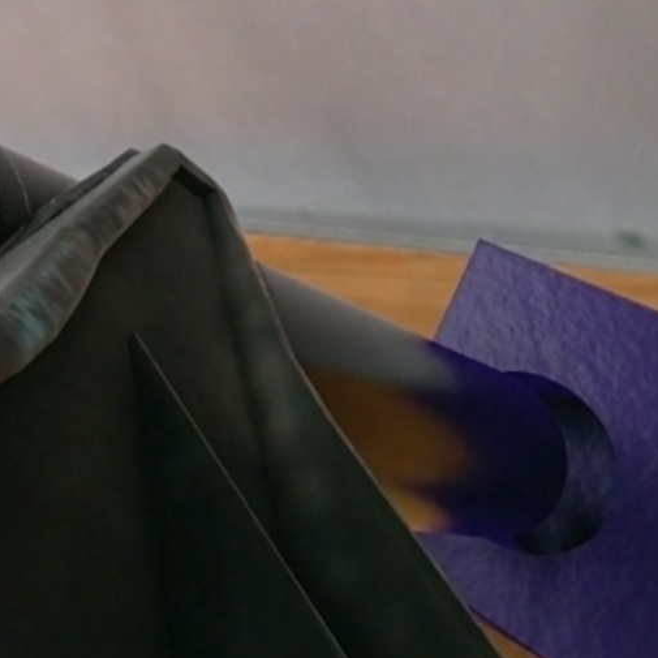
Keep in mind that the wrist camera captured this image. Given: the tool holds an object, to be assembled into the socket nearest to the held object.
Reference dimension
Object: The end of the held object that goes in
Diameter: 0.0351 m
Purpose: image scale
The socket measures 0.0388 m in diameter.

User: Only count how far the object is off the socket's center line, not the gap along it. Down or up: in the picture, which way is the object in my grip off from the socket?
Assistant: down

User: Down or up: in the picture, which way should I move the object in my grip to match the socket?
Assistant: up

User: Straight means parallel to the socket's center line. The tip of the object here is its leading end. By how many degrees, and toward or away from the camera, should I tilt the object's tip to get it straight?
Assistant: 2 degrees, toward the camera.

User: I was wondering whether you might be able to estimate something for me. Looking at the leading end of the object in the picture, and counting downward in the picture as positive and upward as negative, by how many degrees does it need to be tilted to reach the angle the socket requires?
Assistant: +3°

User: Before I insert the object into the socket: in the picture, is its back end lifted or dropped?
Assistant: Dropped

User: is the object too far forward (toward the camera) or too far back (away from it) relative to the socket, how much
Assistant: too far back, 3.0 mm

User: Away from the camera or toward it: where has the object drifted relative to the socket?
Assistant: Away from it

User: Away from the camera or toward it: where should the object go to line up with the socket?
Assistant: Toward it
